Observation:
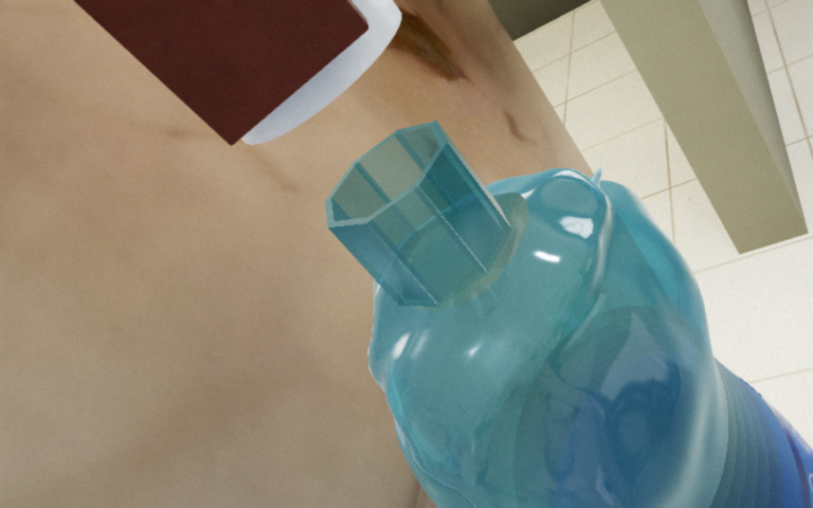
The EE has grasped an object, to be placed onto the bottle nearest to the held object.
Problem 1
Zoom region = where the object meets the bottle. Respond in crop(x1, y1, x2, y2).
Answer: crop(180, 0, 600, 420)
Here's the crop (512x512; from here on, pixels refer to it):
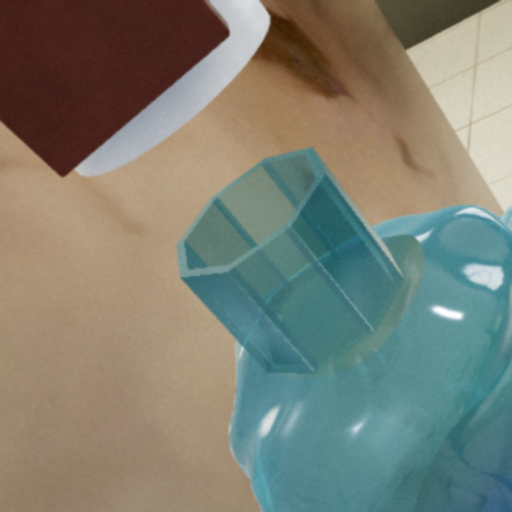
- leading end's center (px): (170, 90)
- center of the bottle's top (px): (247, 211)
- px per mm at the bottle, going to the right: 7.4
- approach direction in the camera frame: [0.57, 0.66, 0.48]
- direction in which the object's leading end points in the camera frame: [0.58, 0.66, 0.47]
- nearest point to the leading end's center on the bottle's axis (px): (156, 100)
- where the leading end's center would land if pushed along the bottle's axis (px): (259, 201)
